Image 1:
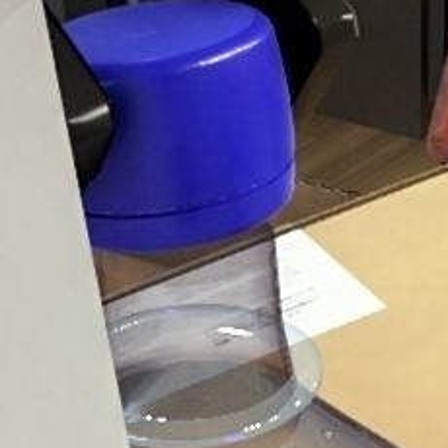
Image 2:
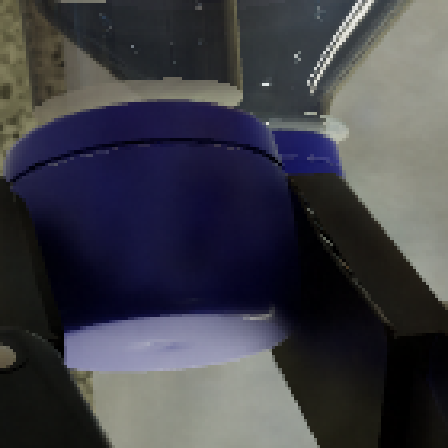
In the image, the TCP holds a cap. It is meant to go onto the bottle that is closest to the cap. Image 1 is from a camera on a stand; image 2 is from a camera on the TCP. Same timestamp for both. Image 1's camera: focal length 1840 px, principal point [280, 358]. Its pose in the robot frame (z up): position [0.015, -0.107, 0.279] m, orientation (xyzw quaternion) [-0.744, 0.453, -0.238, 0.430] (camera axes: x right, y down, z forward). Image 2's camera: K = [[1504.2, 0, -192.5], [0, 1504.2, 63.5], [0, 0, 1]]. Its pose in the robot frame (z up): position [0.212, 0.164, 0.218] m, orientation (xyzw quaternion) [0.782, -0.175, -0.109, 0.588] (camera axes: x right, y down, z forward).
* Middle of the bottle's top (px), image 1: [181, 240]
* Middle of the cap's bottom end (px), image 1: [174, 206]
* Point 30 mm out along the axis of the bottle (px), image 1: [165, 3]
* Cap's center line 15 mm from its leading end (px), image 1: [155, 86]
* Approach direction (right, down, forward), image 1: [0.03, 0.86, 0.52]
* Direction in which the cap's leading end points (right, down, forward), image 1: [0.12, 0.90, 0.43]
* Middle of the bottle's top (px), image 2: [136, 107]
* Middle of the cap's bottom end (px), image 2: [135, 148]
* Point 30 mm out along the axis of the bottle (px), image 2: [164, 383]
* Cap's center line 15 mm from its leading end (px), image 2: [151, 281]
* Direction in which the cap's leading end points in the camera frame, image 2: [-0.02, -0.91, 0.41]
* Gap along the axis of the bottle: 4.7 mm
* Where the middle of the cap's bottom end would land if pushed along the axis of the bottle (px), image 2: [131, 107]
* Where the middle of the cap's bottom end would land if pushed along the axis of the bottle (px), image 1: [177, 241]
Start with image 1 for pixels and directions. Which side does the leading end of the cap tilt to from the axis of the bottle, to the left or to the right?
Right
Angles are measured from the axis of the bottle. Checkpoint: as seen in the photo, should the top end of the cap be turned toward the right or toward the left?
right
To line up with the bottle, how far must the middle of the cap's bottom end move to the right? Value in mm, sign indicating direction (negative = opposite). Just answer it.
+0.6
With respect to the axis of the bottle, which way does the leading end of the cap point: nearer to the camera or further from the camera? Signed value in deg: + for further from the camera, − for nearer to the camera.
-6
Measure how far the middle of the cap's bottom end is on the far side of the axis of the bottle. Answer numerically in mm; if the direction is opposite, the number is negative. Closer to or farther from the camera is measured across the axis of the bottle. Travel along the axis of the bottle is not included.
-0.2
